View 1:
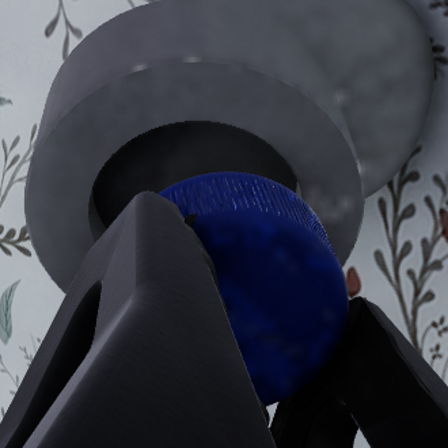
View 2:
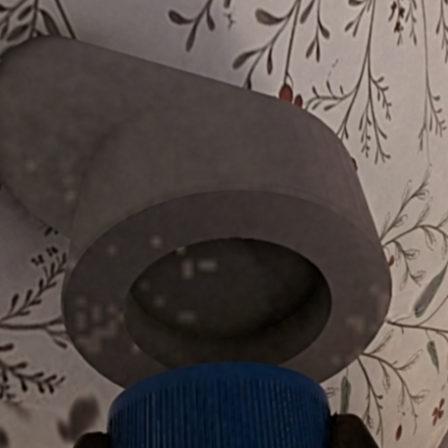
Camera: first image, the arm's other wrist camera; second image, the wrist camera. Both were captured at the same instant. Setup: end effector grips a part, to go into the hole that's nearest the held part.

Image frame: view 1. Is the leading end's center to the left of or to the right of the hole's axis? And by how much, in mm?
Right, 3.1 mm
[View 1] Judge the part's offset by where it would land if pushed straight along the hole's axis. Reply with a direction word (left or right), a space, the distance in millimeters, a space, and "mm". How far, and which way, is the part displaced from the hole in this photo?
right 3.1 mm
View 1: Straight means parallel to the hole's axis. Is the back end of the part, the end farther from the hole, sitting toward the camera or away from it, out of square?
Toward the camera
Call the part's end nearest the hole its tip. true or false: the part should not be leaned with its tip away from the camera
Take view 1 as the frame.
true
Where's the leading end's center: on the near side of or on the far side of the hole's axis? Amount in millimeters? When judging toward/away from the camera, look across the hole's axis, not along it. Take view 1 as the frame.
Near side, 0.2 mm
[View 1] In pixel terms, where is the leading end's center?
x=221, y=273
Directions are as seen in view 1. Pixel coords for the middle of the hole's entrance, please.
x=196, y=215
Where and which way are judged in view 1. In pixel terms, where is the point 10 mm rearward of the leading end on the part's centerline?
x=233, y=312
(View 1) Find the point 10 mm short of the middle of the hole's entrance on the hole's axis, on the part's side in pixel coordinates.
x=198, y=255
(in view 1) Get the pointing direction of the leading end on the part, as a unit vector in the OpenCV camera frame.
[-0.15, -0.40, 0.90]
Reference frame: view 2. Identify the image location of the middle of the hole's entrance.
x=228, y=312
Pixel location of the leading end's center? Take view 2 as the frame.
x=218, y=412
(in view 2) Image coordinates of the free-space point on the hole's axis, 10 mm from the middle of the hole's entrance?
x=233, y=371
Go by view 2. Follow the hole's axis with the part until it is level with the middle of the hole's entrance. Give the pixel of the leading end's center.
x=213, y=322
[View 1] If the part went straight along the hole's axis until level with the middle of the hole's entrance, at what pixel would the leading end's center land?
x=217, y=213
